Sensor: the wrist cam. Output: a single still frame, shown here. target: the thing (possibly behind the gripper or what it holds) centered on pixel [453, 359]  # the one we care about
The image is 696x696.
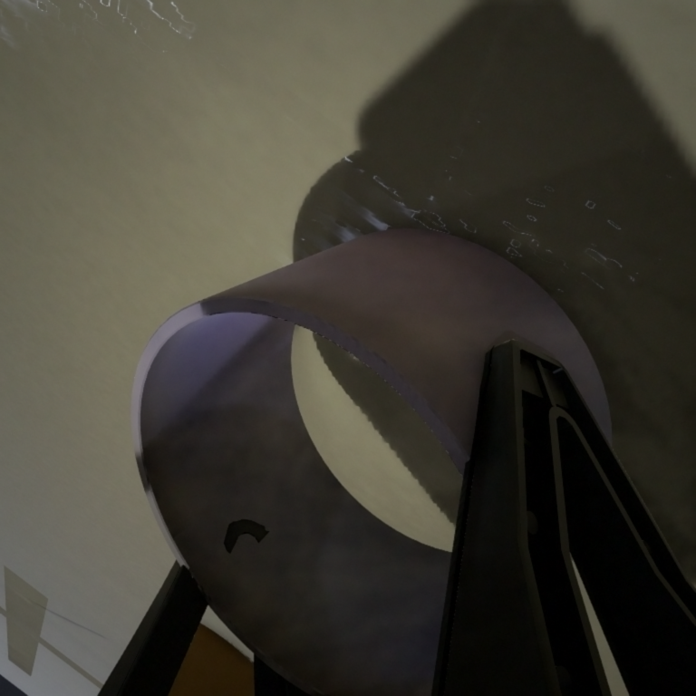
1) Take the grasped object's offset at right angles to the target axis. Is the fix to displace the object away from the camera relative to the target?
No

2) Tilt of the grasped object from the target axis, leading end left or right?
Right

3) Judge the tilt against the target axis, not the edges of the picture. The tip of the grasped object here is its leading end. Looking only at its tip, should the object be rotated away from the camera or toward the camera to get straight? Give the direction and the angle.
Toward the camera, 13.4°

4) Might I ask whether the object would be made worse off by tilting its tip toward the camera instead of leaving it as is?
No

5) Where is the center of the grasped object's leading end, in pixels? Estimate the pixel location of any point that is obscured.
(423, 407)

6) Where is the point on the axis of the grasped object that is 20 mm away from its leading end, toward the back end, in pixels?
(376, 449)

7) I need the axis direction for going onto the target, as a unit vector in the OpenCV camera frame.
[0.47, -0.62, 0.63]

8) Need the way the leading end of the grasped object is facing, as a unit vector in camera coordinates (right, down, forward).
[0.57, -0.35, 0.74]

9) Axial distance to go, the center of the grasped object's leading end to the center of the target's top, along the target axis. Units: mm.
16 mm

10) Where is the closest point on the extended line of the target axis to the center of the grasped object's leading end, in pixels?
(427, 404)

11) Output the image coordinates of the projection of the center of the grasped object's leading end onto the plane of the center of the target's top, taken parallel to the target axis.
(449, 362)

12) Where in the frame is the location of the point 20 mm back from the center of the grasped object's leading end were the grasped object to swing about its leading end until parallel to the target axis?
(385, 473)
